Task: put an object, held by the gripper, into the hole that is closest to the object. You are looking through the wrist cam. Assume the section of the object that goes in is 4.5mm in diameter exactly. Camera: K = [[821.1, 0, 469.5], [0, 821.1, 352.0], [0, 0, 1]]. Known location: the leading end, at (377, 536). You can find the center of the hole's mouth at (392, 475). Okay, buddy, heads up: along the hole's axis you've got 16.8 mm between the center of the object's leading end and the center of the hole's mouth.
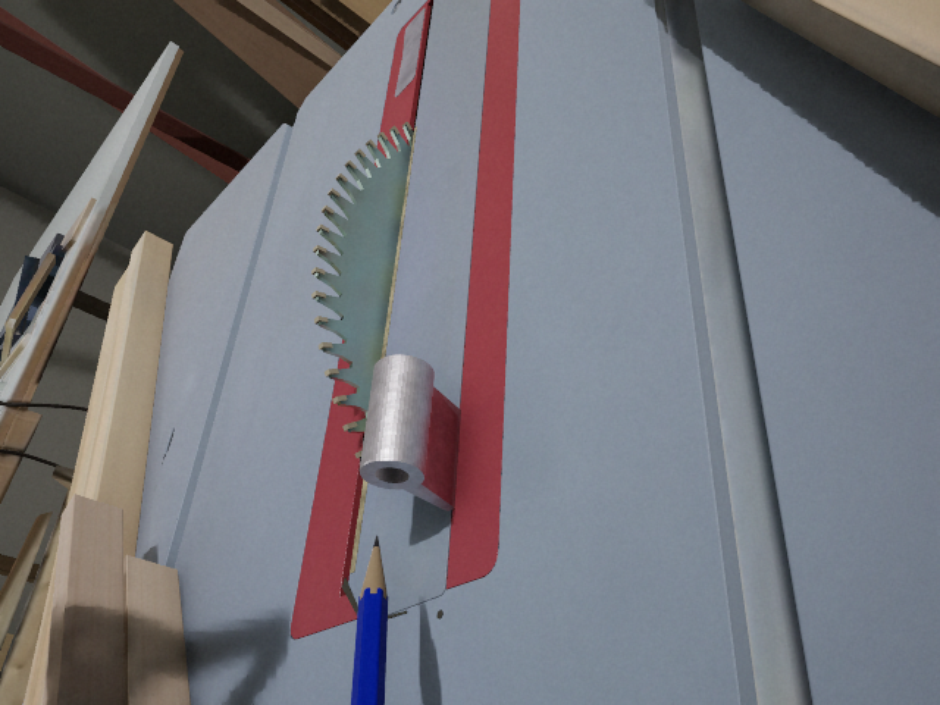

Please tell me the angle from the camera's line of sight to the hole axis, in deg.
64 degrees
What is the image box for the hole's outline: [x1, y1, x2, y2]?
[374, 467, 409, 483]
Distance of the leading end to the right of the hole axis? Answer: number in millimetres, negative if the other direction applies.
-2
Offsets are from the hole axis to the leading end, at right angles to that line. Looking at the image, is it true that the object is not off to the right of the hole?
Yes
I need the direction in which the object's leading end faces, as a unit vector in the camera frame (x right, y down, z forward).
[-0.06, -0.51, 0.86]
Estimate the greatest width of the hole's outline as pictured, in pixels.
35 px
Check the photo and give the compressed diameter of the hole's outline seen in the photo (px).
15 px
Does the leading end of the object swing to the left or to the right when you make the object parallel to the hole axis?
Right
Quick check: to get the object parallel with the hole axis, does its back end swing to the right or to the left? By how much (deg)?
Left, 3 degrees
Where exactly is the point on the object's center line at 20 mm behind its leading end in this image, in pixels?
(373, 598)
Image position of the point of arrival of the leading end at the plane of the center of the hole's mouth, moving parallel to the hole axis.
(384, 474)
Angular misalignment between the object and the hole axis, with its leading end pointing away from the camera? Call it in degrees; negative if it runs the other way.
25
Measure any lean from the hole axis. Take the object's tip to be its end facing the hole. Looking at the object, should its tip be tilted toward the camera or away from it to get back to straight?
toward
